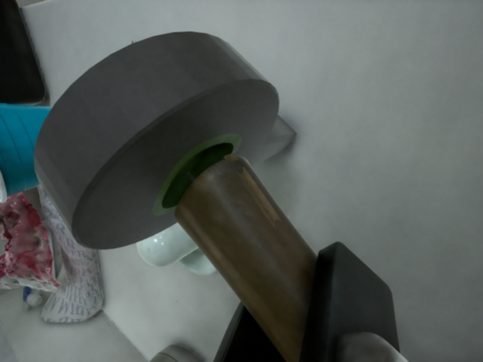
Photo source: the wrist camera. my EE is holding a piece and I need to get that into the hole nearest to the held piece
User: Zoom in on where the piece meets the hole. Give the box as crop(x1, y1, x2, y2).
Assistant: crop(80, 90, 300, 310)
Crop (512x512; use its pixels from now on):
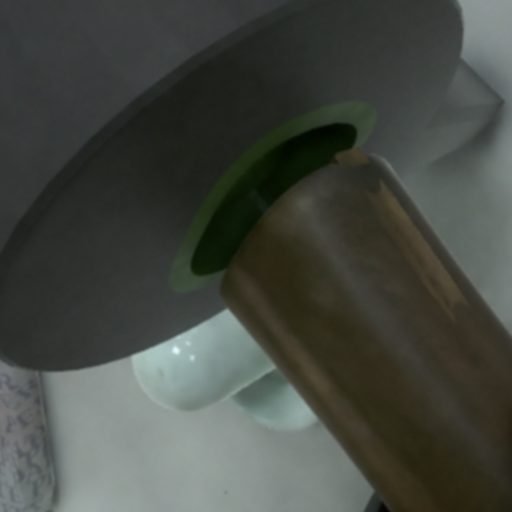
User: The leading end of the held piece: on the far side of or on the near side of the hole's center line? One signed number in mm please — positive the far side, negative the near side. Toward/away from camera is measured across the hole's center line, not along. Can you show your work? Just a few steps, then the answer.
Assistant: Leading end at [295, 220], hole at [275, 203]
Gap along the axis ≈ 5.3 mm
Pushed straight in, it lands at [274, 196]
Its miss has a component of 6.4 px to the near side
Scale that way ≈ 2.13 px/mm
Offset = 6.4 / 2.13 = 3.0 mm
Answer: -3.0
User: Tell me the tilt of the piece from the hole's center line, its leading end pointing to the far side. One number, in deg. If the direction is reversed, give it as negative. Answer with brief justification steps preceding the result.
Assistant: If it were straight, the piece would be seen about 73° from end-on
It's seen about 73° from end-on
Its tail end leans 73 - 73 = 0°
Answer: 0
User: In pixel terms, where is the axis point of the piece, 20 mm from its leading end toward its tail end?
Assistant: [376, 321]
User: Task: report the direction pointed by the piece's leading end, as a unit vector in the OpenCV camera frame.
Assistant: [-0.63, -0.75, 0.21]
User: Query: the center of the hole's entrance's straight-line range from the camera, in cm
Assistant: 8.7 cm
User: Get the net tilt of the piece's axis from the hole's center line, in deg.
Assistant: 1
